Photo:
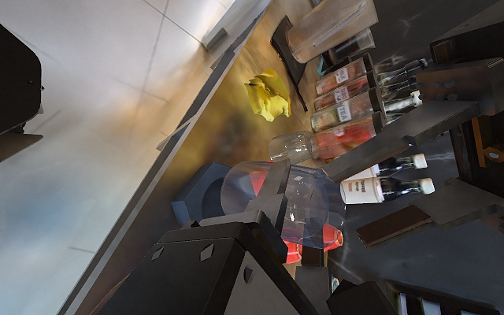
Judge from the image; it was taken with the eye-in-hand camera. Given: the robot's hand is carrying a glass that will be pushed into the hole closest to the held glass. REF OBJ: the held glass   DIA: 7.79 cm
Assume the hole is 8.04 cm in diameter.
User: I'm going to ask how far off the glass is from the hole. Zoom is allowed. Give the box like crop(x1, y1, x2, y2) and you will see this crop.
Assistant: crop(130, 90, 340, 300)
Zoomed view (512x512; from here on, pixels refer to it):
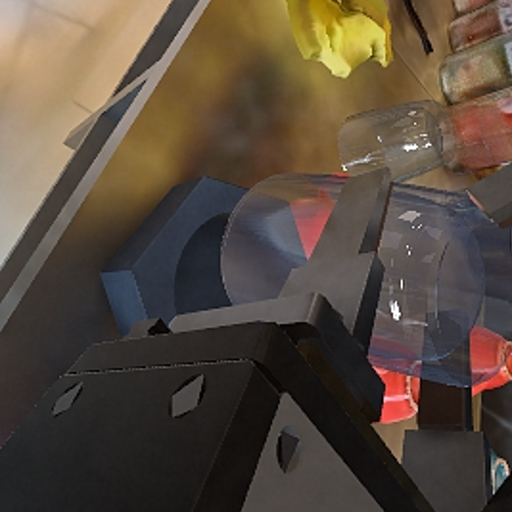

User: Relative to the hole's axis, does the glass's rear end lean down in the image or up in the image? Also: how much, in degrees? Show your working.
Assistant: Leading end at (289, 250)
50 mm back along its center line: (360, 264)
If it were straight, that would be at (370, 241)
The difference has a component of 22.7 px down in the image
At about 2.46 px/mm, that's 22.7 / 2.46 = 9.2 mm
Its rear end leans asin(9.2 / 50) = 11° that way, so its leading end points up in the image
Answer: 11 degrees down

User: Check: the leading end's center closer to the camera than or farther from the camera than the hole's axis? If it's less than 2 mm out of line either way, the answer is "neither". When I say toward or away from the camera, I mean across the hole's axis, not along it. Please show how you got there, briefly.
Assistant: Leading end at (289, 250), hole at (241, 284)
Gap along the axis ≈ 35.5 mm
Pushed straight in, it lands at (245, 254)
Its miss has a component of 5.8 px farther from the camera
Scale that way ≈ 1.45 px/mm
Offset = 5.8 / 1.45 = 4.0 mm
Answer: Farther

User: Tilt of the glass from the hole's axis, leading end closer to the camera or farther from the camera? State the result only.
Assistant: Farther

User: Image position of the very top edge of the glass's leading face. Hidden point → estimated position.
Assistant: (292, 173)

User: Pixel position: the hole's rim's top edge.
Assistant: (238, 211)

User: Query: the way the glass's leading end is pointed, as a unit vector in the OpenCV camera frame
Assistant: [-0.60, 0.04, 0.80]

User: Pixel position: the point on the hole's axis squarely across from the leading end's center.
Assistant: (285, 283)
